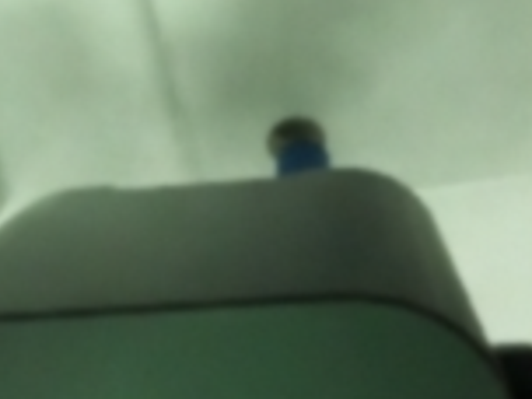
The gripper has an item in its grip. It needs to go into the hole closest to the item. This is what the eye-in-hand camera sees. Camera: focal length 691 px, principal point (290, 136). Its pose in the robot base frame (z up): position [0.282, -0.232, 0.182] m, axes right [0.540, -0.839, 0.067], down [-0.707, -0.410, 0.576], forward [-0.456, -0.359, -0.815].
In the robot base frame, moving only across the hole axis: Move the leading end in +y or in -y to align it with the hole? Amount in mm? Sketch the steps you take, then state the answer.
Move right ≈ -1.3 mm, along [0.63, -0.77, 0.00]
Move away from the camera ≈ -4.3 mm, along [-0.77, -0.63, 0.00]
y: -1.3 × -0.77 + -4.3 × -0.63 = 3.7 mm
So: 3.7 mm +y
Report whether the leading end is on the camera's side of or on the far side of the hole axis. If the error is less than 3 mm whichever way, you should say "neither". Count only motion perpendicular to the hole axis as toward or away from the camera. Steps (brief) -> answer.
Leading end at (303, 160), hole at (296, 142)
Gap along the axis ≈ 3.3 mm
Pushed straight in, it lands at (302, 153)
Its miss has a component of 11.8 px away from the camera
Scale that way ≈ 2.76 px/mm
Offset = 11.8 / 2.76 = 4.3 mm
So: Far side
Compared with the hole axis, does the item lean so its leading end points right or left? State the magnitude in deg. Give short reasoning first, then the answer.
Leading end at (303, 160)
10 mm back along its center line: (303, 184)
If it were straight, that would be at (306, 182)
The difference has a component of 3.3 px left
At about 3.6 px/mm, that's 3.3 / 3.6 = 0.9 mm
Its tail end leans asin(0.9 / 10) = 5° that way, so its leading end points right
So: 5° right
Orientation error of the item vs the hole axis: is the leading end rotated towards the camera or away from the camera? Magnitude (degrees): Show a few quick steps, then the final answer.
Leading end at (303, 160)
10 mm back along its center line: (303, 184)
If it were straight, that would be at (306, 182)
The difference has a component of 2.1 px away from the camera
At about 2.79 px/mm, that's 2.1 / 2.79 = 0.8 mm
Its tail end leans asin(0.8 / 10) = 5° that way, so its leading end points towards the camera
So: 5° towards
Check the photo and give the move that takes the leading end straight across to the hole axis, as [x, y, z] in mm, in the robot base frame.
[2.5, 3.7, 0.0]
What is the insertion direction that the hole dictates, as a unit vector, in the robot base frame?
[0.00, 0.00, -1.00]
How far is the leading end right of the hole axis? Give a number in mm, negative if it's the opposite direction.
1.3
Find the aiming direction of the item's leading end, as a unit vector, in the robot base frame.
[0.12, -0.02, -0.99]
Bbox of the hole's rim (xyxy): [266, 117, 326, 165]
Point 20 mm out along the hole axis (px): (302, 186)
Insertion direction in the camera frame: [-0.07, -0.58, 0.81]
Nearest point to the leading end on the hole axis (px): (297, 149)
